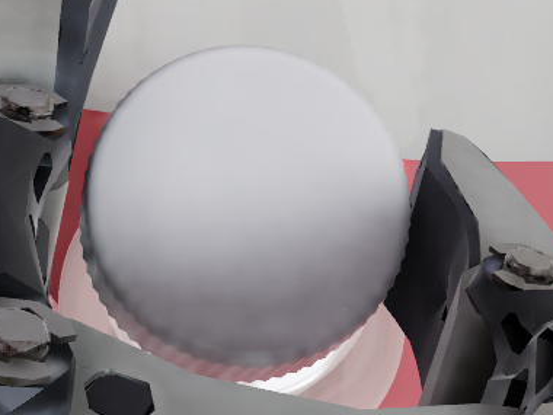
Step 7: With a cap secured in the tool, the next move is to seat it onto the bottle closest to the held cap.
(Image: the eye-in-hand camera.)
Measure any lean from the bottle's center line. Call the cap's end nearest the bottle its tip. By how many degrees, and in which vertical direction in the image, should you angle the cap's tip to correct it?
2° up
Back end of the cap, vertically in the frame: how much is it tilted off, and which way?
2°, up
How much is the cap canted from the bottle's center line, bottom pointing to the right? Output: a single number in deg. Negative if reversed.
-6
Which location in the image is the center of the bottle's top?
(239, 254)
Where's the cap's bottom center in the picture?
(237, 219)
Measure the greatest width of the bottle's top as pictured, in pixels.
275
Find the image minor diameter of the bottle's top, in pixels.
268
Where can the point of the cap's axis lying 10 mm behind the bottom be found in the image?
(247, 201)
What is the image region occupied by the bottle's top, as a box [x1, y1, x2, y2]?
[102, 123, 374, 396]
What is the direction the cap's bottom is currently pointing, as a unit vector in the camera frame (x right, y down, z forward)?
[-0.13, 0.39, 0.91]
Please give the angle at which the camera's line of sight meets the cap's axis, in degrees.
15
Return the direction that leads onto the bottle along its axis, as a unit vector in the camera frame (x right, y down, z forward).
[-0.03, 0.36, 0.93]
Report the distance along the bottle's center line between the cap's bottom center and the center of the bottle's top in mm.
Can't tell exactly when looking along the axis: probably 16 to 37 mm. A side view would settle it.
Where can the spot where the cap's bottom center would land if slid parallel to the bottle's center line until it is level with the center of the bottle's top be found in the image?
(233, 254)
